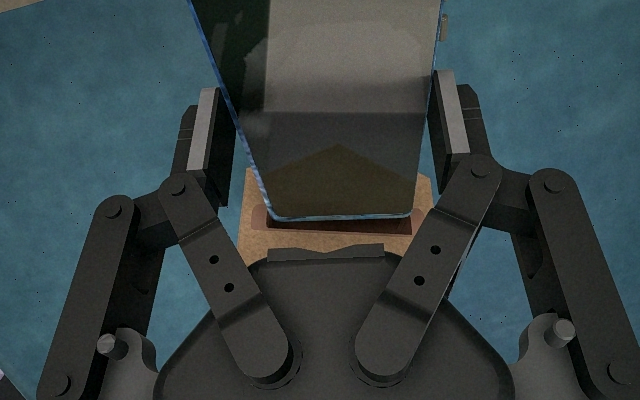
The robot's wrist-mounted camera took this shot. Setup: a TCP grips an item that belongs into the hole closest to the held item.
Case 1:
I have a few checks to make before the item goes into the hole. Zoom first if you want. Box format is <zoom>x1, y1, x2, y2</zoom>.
<zoom>210, 0, 530, 320</zoom>
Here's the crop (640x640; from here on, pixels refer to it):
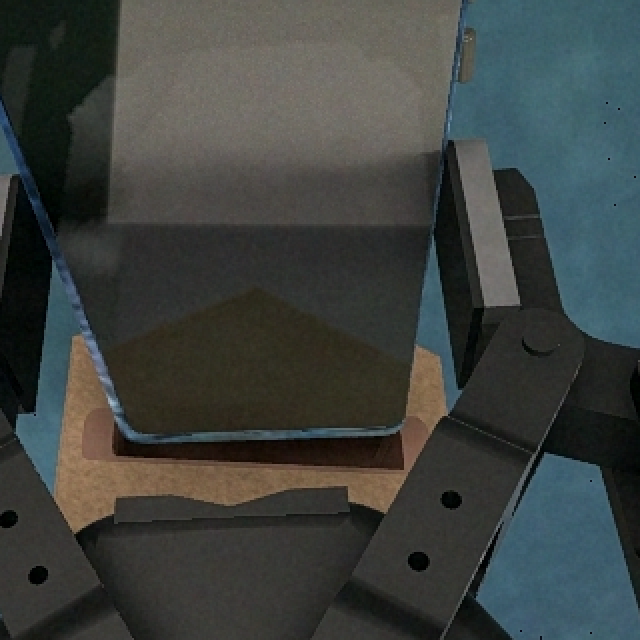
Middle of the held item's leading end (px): (261, 427)
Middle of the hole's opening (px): (258, 438)
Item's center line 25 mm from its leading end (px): (255, 374)
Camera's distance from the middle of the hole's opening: 24.6 cm
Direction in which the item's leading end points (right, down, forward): [0.10, 0.52, 0.85]
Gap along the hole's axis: 7 mm
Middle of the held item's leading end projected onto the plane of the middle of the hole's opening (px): (258, 440)
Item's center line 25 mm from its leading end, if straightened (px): (272, 374)
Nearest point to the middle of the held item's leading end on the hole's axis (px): (261, 425)
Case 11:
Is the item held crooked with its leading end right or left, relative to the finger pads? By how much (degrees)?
Left, 1 degree
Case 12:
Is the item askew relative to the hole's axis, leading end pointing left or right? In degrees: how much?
Right, 9 degrees
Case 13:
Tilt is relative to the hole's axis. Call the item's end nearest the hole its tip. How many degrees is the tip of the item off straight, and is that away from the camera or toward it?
2°, away from the camera
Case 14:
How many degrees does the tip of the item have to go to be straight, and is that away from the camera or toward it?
2°, toward the camera
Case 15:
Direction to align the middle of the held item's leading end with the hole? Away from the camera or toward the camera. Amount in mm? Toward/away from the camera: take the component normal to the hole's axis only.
Away, 1 mm
